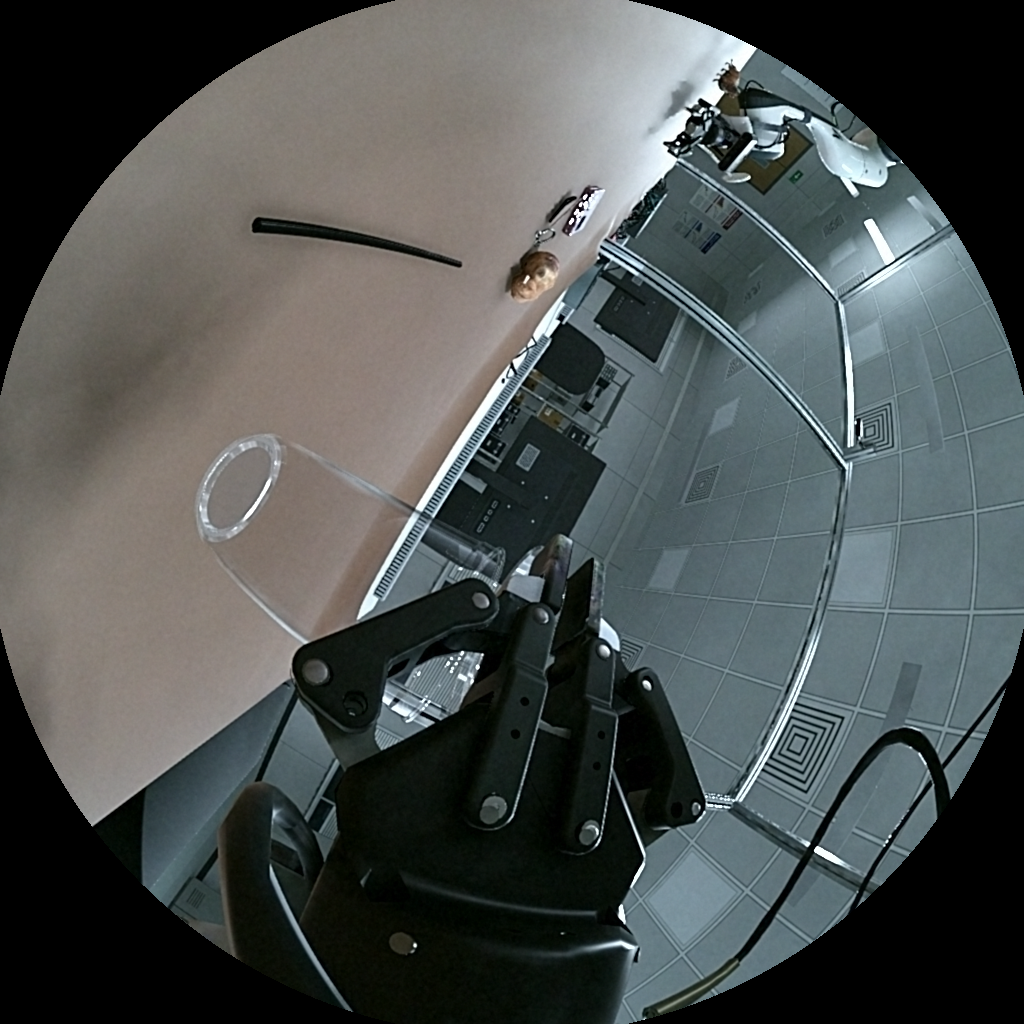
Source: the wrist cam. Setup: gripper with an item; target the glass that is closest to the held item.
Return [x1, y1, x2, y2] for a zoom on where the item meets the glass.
[310, 430, 640, 760]
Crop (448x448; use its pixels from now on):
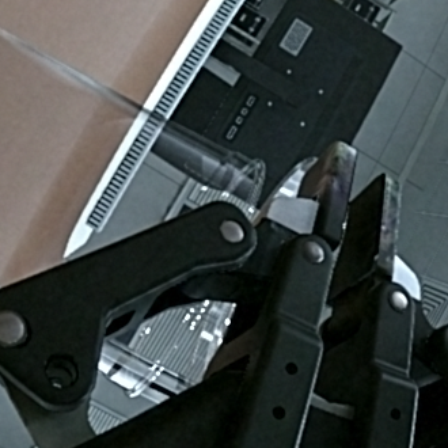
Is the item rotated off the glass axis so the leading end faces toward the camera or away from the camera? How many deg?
0.8 degrees away
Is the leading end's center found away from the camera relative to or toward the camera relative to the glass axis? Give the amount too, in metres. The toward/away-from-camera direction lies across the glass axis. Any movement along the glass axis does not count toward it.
Hard to tell from this view: somewhere between 0.0010 m toward and 0.0140 m away. A closer look or another angle would help.
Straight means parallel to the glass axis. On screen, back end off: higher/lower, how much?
Higher, 1.5°
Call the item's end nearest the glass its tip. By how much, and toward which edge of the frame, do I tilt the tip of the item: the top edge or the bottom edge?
1.5° toward the top edge
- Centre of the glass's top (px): [194, 277]
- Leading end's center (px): [246, 275]
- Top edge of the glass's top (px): [259, 162]
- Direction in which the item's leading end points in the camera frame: [-0.86, -0.50, -0.09]
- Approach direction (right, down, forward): [-0.85, -0.52, -0.10]
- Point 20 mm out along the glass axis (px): [242, 303]
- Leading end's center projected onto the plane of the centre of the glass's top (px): [207, 253]
